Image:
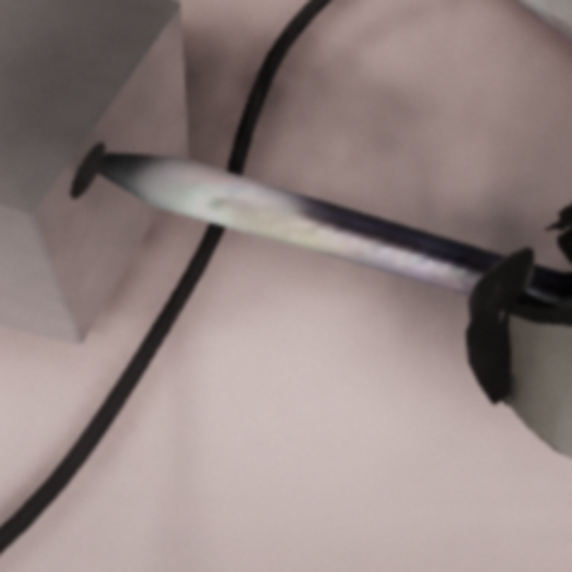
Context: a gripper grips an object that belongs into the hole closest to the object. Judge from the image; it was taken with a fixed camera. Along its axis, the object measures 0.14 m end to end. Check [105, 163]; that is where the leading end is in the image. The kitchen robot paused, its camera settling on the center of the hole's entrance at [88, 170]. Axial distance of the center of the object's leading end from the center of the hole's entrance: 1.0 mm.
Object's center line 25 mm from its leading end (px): [253, 206]
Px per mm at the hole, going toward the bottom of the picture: 5.9
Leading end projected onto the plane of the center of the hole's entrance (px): [98, 161]
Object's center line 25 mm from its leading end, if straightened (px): [255, 211]
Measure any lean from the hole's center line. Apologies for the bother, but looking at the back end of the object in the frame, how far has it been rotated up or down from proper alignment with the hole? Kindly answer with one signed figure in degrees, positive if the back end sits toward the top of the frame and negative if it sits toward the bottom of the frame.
+1.8°
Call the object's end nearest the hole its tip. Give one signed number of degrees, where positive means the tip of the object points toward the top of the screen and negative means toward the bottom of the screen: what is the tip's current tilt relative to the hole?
-1.8
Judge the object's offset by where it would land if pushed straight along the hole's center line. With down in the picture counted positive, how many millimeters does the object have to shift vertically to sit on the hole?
2.0 mm
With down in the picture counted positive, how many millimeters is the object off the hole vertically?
-2.0 mm
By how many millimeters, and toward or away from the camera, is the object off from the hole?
2.7 mm away from the camera.
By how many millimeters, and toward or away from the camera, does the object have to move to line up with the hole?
2.7 mm toward the camera.
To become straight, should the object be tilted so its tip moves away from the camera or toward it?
It should be tilted so its tip moves toward the camera.
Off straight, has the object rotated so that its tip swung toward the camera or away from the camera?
Away from the camera
